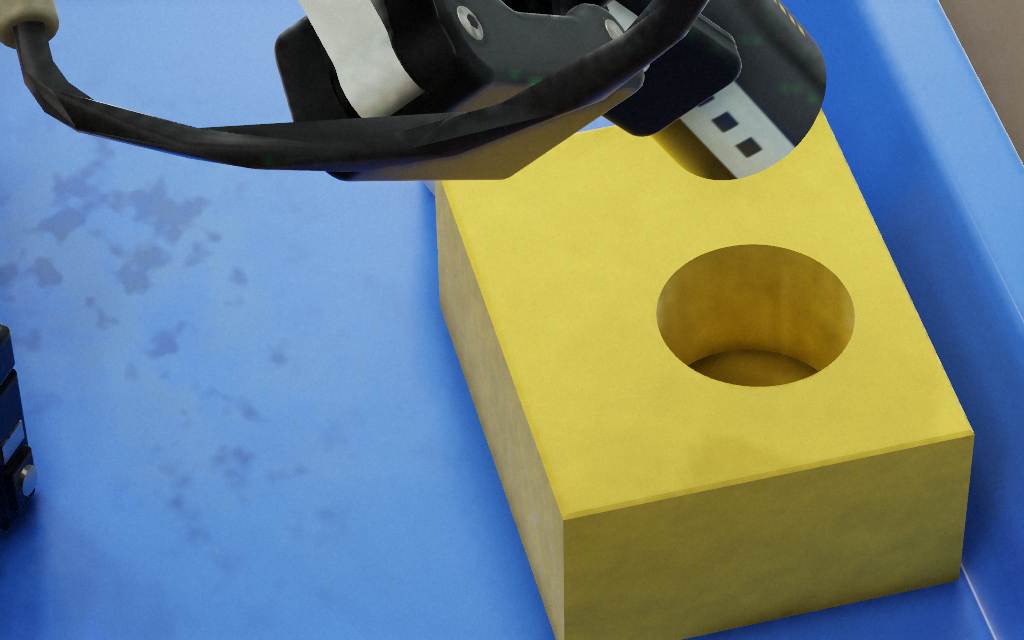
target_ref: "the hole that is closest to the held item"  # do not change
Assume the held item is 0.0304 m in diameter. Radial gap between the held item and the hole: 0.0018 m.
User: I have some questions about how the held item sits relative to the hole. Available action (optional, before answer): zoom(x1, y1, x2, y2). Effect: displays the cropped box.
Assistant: zoom(410, 0, 980, 570)
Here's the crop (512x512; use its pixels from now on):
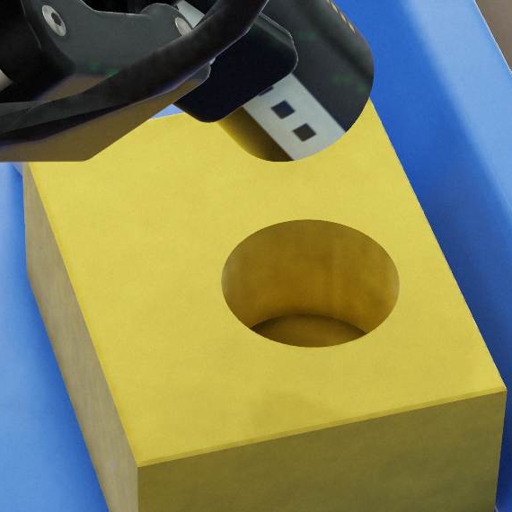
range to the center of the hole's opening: 65.0 cm
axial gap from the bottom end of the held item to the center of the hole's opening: 40.4 mm
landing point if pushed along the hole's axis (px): [294, 244]
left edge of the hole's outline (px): [221, 278]
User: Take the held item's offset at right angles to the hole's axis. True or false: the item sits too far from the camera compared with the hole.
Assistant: True
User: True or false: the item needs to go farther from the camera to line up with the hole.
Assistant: False
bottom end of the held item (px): [300, 90]
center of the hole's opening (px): [310, 282]
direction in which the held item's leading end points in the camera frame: [0.47, 0.42, 0.78]
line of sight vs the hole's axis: 44°
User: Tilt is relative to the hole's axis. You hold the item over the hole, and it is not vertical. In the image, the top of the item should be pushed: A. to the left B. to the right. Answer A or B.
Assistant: B
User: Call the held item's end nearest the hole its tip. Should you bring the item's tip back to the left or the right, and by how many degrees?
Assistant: The left, 26°
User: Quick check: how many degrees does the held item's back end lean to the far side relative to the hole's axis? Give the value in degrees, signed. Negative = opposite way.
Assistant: -18
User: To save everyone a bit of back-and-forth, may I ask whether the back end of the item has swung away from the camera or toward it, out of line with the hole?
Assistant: Toward
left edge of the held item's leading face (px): [226, 105]
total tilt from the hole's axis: 31°
